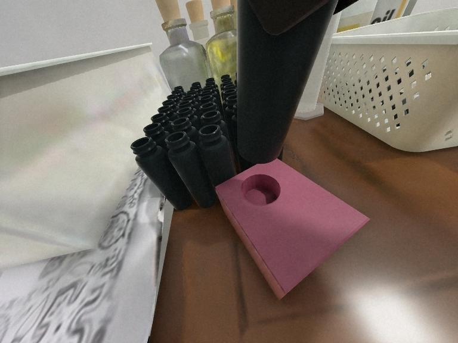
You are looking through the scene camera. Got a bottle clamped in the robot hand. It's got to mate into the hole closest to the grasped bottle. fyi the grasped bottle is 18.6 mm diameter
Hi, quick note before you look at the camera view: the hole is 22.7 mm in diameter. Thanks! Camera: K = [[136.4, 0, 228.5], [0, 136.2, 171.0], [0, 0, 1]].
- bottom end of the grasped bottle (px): (258, 148)
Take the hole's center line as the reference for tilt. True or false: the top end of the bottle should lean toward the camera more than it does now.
False
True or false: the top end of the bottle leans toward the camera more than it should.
True
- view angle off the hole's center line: 38°
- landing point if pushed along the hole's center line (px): (260, 188)
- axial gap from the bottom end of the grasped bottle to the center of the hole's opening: 28.4 mm
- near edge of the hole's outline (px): (260, 205)
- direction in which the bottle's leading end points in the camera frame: [0.05, 0.56, 0.82]
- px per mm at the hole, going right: 1.7
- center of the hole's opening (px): (259, 188)
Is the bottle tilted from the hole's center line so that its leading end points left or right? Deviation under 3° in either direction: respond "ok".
left
